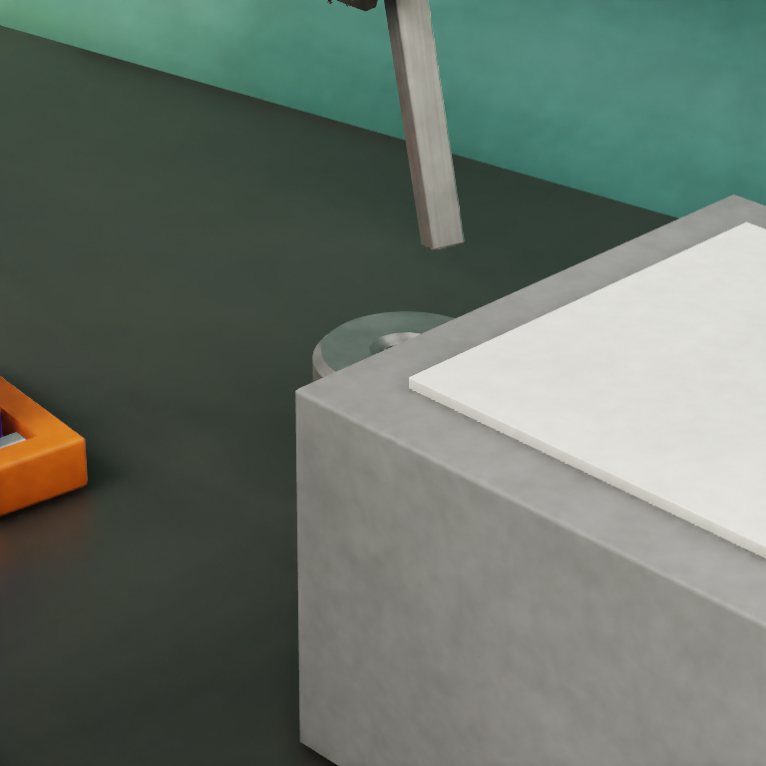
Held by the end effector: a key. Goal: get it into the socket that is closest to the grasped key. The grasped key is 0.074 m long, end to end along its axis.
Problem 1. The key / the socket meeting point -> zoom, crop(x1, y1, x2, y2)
crop(250, 60, 610, 420)
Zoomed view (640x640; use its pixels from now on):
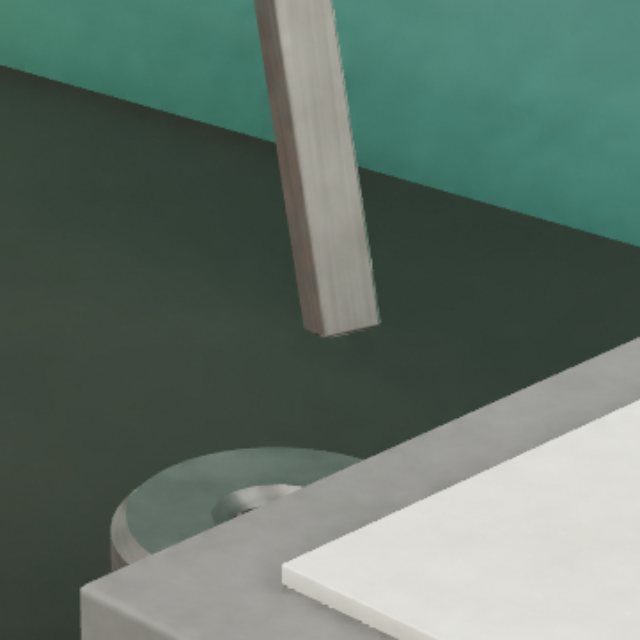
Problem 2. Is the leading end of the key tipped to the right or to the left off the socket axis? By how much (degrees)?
Right, 9°
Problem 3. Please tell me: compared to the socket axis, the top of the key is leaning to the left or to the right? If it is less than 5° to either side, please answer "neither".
Left
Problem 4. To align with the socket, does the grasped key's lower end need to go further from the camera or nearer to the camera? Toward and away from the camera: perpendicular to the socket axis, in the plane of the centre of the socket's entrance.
Nearer
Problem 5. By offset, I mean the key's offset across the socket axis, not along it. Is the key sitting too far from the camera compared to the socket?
Yes
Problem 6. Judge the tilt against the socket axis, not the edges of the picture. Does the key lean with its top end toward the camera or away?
away
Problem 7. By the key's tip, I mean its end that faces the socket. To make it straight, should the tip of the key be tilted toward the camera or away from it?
The tip should be tilted 13° away from the camera.
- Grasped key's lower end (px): (342, 329)
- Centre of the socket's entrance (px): (278, 515)
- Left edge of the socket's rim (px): (215, 514)
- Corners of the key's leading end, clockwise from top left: (303, 331), (360, 318), (382, 327), (324, 340)
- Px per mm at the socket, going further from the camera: 3.5
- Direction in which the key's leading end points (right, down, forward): [0.15, 0.96, 0.25]
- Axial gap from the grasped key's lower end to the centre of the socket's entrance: 26.1 mm
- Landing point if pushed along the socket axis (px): (339, 510)
